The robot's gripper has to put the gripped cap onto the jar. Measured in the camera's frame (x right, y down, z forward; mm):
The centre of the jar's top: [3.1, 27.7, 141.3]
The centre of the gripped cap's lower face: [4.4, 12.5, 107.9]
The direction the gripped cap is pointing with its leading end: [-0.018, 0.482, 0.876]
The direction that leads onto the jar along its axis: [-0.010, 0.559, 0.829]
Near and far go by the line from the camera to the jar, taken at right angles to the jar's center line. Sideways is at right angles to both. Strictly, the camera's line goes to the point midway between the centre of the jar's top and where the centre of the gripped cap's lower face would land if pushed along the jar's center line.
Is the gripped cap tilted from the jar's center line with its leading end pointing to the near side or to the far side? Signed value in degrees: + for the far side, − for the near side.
5

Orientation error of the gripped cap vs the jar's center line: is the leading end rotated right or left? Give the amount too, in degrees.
left, 1°

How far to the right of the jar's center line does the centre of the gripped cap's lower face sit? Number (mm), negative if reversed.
1.5

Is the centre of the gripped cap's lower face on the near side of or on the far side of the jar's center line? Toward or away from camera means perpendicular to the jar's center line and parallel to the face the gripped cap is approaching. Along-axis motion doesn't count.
near side
